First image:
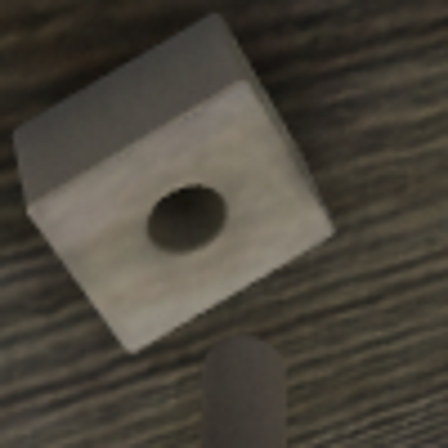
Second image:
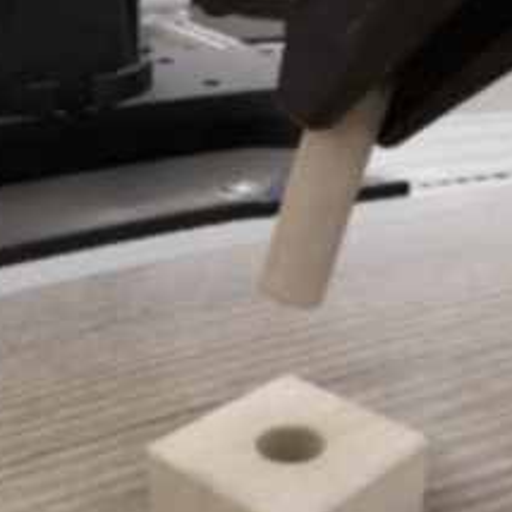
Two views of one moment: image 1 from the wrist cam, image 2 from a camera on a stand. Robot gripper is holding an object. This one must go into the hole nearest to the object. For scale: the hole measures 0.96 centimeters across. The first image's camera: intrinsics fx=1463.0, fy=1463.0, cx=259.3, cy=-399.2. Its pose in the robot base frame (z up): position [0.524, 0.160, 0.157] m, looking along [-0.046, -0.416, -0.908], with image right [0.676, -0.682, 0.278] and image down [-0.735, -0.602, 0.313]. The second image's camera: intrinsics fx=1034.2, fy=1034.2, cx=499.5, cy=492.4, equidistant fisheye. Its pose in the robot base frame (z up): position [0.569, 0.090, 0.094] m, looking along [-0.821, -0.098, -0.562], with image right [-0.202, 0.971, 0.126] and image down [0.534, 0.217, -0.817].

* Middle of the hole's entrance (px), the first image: (188, 221)
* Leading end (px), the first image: (244, 363)
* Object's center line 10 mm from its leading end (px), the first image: (242, 444)
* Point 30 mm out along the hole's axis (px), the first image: (255, 423)
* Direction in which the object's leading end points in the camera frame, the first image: [0.01, -0.33, 0.94]
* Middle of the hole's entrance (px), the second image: (290, 441)
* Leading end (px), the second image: (289, 296)
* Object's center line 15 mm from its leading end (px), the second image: (324, 187)
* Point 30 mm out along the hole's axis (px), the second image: (296, 242)
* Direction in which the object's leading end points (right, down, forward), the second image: [-0.35, 0.85, 0.39]
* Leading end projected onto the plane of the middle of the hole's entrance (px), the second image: (285, 444)
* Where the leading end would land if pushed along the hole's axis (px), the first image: (194, 218)
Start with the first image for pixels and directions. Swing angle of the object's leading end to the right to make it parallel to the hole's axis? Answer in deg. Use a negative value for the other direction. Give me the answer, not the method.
-16
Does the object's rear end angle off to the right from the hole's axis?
No
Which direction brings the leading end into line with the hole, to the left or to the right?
Left
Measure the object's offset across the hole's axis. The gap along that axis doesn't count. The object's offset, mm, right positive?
0.9 mm
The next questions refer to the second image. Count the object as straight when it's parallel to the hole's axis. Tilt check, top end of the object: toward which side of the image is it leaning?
Right
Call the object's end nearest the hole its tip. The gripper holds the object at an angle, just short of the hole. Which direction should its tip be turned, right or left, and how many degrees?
Right, 15 degrees
